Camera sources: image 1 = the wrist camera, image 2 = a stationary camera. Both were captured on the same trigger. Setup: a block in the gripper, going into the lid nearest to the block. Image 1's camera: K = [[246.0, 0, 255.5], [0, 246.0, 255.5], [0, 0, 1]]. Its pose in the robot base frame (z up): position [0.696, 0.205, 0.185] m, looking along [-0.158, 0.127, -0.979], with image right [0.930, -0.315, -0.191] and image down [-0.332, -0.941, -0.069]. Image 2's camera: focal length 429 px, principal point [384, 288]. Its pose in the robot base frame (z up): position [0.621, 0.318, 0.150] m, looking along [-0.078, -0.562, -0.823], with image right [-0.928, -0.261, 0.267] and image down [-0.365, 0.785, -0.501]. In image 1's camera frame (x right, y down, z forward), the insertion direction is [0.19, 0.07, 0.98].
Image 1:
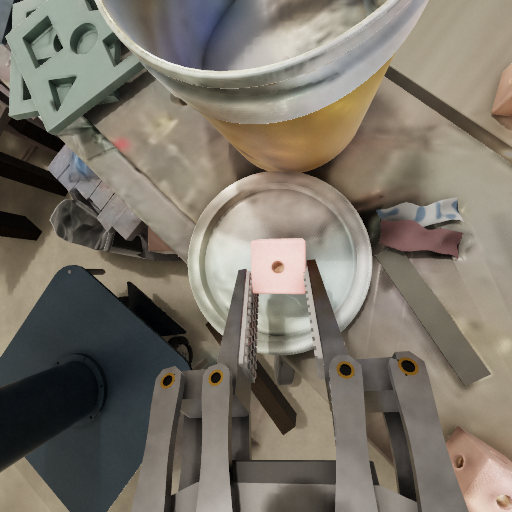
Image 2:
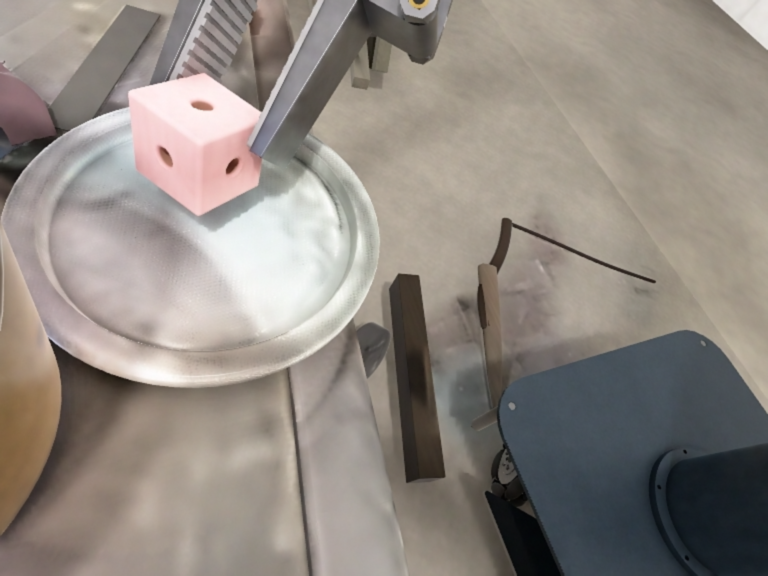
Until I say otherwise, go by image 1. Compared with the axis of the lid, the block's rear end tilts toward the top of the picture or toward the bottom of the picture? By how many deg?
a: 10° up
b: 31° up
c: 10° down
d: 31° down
c
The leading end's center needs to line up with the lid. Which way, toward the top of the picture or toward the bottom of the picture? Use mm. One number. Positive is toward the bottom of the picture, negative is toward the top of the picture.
-1
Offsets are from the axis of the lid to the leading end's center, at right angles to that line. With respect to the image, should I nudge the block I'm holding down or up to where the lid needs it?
up
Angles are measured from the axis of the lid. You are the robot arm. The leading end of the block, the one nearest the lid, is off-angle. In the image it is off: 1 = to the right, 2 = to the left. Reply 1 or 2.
2
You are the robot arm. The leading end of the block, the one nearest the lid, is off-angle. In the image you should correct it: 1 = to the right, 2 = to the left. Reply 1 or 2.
1
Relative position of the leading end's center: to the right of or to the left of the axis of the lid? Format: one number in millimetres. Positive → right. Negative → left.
7
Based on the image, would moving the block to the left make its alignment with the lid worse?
No
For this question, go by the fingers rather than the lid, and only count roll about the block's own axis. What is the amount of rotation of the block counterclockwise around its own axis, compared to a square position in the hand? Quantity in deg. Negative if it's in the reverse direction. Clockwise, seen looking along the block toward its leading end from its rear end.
-8
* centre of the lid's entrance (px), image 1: [273, 260]
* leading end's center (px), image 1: [281, 261]
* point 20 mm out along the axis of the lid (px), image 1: [269, 258]
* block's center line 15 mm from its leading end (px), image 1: [279, 264]
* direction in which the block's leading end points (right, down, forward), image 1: [0.16, -0.10, 0.98]
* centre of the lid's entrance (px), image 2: [213, 213]
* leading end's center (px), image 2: [200, 178]
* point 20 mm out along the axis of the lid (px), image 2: [210, 176]
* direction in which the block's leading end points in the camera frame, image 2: [-0.33, 0.62, 0.71]
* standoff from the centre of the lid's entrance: 13 mm
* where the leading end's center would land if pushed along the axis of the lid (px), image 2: [202, 201]
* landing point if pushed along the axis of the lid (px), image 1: [282, 261]
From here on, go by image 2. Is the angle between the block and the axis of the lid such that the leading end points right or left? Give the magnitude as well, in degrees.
left, 6°
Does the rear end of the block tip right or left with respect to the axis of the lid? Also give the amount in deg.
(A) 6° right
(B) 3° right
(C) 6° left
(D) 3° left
A
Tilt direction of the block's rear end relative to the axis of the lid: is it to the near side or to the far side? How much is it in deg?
far side, 8°
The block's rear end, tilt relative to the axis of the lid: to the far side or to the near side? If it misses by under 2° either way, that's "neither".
far side
